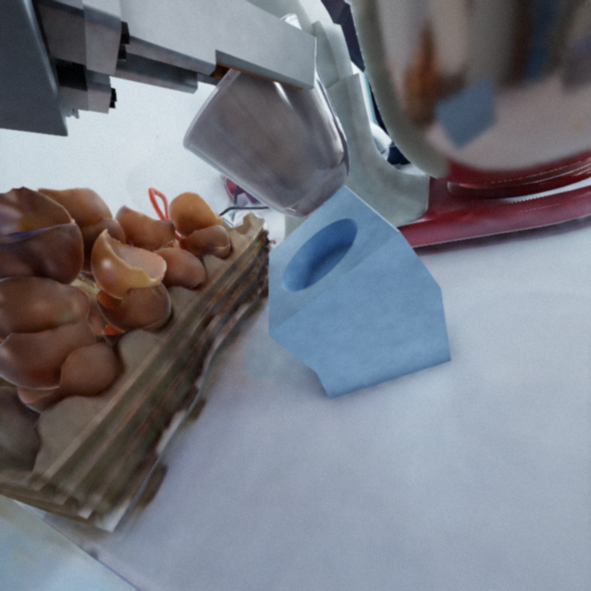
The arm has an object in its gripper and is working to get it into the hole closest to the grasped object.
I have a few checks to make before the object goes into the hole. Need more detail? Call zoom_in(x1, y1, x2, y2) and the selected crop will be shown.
zoom_in(170, 50, 520, 400)
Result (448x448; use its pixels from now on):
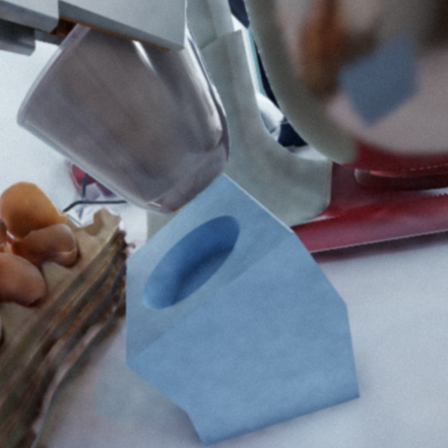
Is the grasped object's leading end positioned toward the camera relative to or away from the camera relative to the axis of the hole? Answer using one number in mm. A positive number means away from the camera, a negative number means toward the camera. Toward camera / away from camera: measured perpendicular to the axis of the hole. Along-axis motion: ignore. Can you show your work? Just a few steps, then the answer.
Leading end at [193, 182], hole at [187, 261]
Gap along the axis ≈ 22.2 mm
Pushed straight in, it lands at [223, 220]
Its miss has a component of 6.1 px away from the camera
Scale that way ≈ 0.84 px/mm
Offset = 6.1 / 0.84 = 7.3 mm
So: +7.3
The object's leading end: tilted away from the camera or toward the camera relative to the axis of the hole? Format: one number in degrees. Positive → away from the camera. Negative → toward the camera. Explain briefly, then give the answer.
If it were straight, the object would be seen about 75° from end-on
It's seen about 76° from end-on
Its rear end leans 76 - 75 = 1° away from the camera, so its leading end points toward the camera
So: -1
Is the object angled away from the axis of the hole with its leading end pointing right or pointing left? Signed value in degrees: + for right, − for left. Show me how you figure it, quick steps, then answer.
Leading end at [193, 182]
50 mm back along its center line: [109, 78]
If it were straight, that would be at [108, 79]
The difference has a component of 1.1 px right
At about 2.85 px/mm, that's 1.1 / 2.85 = 0.4 mm
Its rear end leans asin(0.4 / 50) = 0° that way
So: 0
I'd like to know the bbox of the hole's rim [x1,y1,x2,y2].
[142, 216, 239, 309]
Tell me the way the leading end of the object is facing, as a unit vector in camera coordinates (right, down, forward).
[0.66, 0.62, 0.43]
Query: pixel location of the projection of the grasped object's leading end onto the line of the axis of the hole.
[154, 226]
